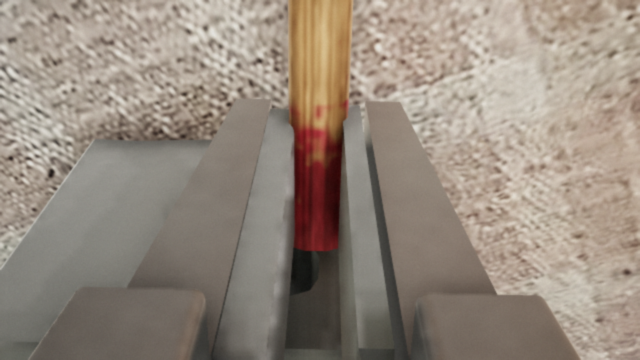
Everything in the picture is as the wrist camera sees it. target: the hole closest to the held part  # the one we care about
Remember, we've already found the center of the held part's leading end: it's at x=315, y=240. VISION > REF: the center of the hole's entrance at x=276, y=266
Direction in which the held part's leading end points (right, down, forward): [-0.02, 0.84, 0.54]
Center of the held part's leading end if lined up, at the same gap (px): x=274, y=231
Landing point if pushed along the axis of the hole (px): x=315, y=275

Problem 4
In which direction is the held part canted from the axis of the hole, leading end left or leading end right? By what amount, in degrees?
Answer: Left, 1 degree

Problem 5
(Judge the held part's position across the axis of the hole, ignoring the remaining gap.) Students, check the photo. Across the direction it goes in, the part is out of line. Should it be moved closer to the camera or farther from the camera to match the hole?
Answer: Farther

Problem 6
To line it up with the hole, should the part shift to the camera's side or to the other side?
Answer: the other side

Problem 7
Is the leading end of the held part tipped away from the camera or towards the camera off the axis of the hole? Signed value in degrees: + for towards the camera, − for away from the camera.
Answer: -1

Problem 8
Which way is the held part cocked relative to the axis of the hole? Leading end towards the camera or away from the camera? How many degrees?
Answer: Away, 1 degree
